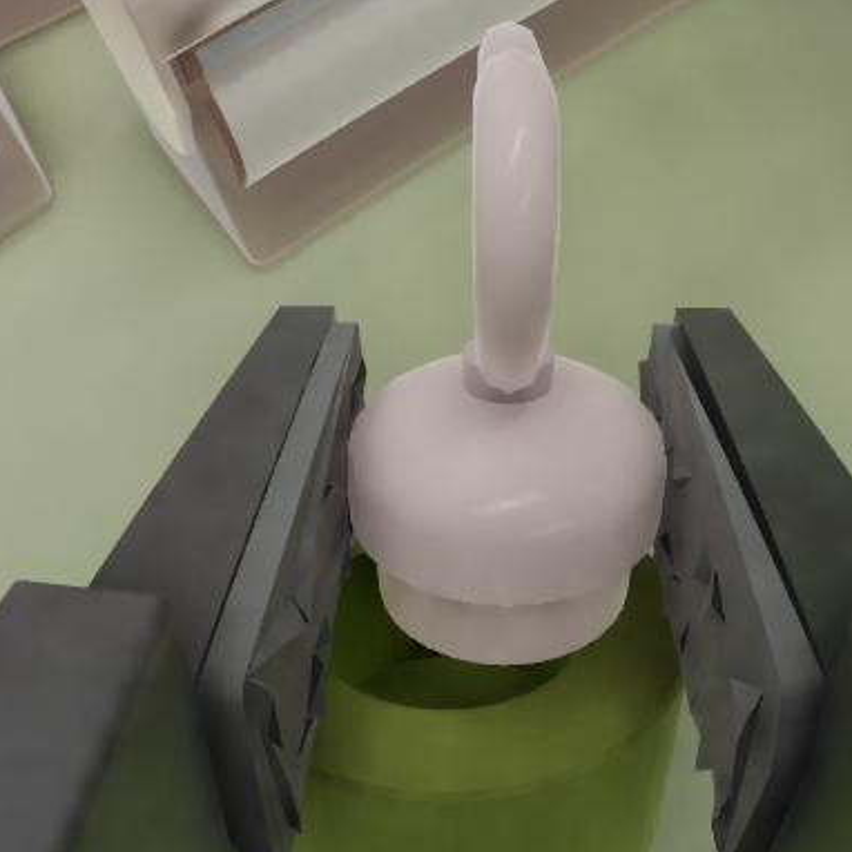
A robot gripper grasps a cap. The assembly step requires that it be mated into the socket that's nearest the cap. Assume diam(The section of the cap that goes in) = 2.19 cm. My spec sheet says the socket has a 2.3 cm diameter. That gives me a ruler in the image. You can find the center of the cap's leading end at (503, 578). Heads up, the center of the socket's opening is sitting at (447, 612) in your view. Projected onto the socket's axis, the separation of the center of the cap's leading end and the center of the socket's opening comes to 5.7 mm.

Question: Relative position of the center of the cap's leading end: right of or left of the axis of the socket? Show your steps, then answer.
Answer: Leading end at (503, 578), socket at (447, 612)
Gap along the axis ≈ 5.7 mm
Pushed straight in, it lands at (502, 635)
Its miss has a component of 55.3 px right
Scale that way ≈ 12.57 px/mm
Offset = 55.3 / 12.57 = 4.4 mm
So: Right
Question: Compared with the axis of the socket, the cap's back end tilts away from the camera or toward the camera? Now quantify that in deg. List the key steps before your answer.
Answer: Leading end at (503, 578)
30 mm back along its center line: (510, 187)
If it were straight, that would be at (507, 180)
The difference has a component of 6.7 px toward the camera
At about 3.4 px/mm, that's 6.7 / 3.4 = 2.0 mm
Its back end leans asin(2.0 / 30) = 4° that way, so its leading end points away from the camera
So: Toward, 4°
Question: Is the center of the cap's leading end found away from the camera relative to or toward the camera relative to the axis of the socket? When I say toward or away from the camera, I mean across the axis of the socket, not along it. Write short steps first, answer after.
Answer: Leading end at (503, 578), socket at (447, 612)
Gap along the axis ≈ 5.7 mm
Pushed straight in, it lands at (502, 635)
Its miss has a component of 23.3 px toward the camera
Scale that way ≈ 7.77 px/mm
Offset = 23.3 / 7.77 = 3.0 mm
So: Toward
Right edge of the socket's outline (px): (589, 610)
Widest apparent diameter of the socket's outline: 284 px
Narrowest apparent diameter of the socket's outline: 174 px
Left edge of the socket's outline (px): (306, 609)
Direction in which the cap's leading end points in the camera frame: [0.01, 0.92, 0.39]
